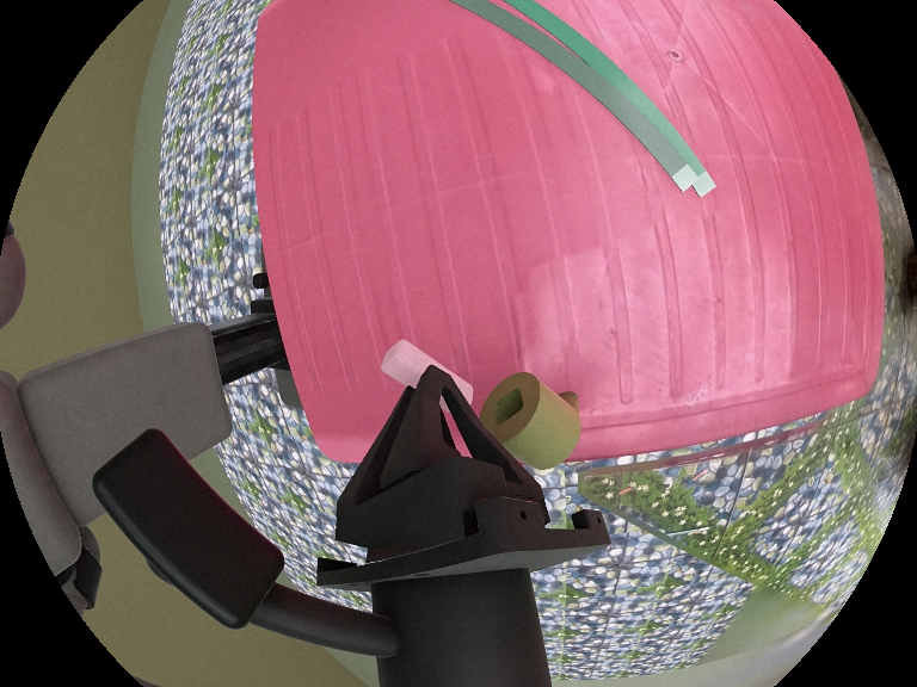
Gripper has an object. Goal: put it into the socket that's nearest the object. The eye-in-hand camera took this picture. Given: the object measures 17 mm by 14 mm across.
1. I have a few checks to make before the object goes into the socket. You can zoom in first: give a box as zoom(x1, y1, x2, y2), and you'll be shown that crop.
zoom(360, 300, 540, 480)
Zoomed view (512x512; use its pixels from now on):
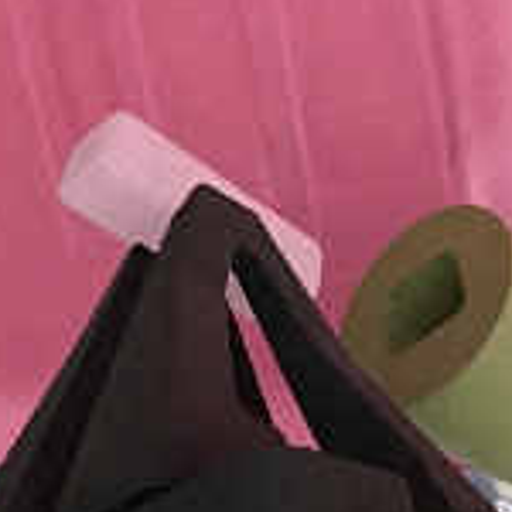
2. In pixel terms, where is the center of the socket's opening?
(420, 303)
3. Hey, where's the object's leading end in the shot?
(295, 289)
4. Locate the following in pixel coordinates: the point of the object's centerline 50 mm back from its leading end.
(84, 150)
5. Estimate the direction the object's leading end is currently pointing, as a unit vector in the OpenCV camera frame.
[0.73, 0.55, 0.41]
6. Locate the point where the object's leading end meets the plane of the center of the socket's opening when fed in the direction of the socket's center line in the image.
(389, 349)
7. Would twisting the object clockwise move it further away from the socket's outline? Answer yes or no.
Yes
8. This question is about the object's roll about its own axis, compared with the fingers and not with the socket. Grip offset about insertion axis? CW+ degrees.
+9°
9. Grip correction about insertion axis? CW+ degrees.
-9°
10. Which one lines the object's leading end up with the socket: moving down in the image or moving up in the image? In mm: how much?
Up, 11.7 mm
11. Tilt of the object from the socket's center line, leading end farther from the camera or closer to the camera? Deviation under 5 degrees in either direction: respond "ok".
ok
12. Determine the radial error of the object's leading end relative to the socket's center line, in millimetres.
11.7 mm
